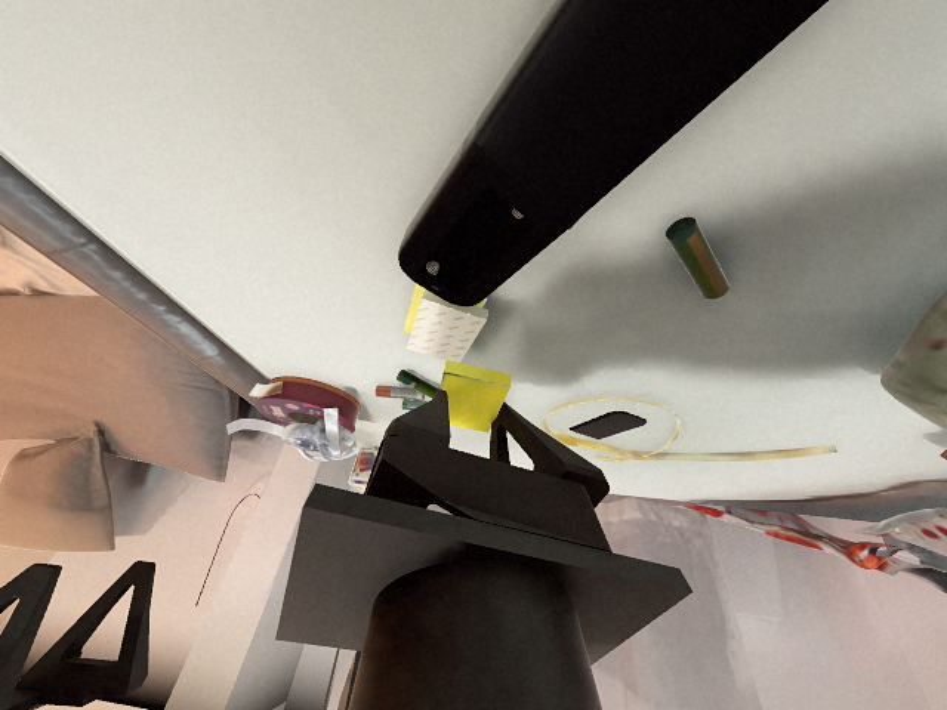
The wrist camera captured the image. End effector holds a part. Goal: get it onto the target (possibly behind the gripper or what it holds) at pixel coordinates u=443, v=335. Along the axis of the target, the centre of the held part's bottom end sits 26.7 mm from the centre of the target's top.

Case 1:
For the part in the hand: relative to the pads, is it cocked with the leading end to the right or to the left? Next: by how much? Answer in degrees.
right, 0.2 deg

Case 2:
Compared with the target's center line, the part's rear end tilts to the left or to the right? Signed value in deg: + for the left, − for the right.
1.1

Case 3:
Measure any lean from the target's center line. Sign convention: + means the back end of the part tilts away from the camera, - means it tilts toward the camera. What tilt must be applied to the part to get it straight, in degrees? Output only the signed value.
+11.2

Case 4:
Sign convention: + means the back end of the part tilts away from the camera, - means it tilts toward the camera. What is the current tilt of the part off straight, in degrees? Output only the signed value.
-11.2

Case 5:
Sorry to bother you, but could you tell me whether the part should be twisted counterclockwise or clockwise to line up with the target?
Clockwise

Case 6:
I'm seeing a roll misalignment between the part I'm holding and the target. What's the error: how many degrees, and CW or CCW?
8.7° CCW

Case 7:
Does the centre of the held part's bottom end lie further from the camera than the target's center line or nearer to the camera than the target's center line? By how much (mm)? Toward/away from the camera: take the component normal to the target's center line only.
further, 16 mm

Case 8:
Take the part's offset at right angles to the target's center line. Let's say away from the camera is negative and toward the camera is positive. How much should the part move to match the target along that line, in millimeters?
+16 mm

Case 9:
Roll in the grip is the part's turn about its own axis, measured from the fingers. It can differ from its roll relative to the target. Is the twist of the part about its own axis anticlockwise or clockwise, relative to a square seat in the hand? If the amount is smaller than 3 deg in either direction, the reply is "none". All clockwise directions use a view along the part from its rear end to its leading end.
anticlockwise

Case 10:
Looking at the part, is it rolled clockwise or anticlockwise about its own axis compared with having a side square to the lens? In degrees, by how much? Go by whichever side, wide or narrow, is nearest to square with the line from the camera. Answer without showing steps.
clockwise, 6.8 deg

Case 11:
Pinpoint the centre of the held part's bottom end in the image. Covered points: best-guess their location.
x=470, y=393

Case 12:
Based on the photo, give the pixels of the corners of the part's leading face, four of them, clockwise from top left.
x=446, y=359, x=511, y=374, x=489, y=421, x=435, y=410

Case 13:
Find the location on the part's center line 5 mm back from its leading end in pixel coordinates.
x=469, y=400

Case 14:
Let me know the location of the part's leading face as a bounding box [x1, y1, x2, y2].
[435, 359, 511, 421]

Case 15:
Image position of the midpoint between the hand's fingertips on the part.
x=469, y=403

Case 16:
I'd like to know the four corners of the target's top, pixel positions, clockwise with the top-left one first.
x=421, y=298, x=486, y=319, x=459, y=364, x=406, y=349

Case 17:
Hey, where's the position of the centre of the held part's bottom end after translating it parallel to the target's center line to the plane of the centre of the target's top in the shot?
x=474, y=356
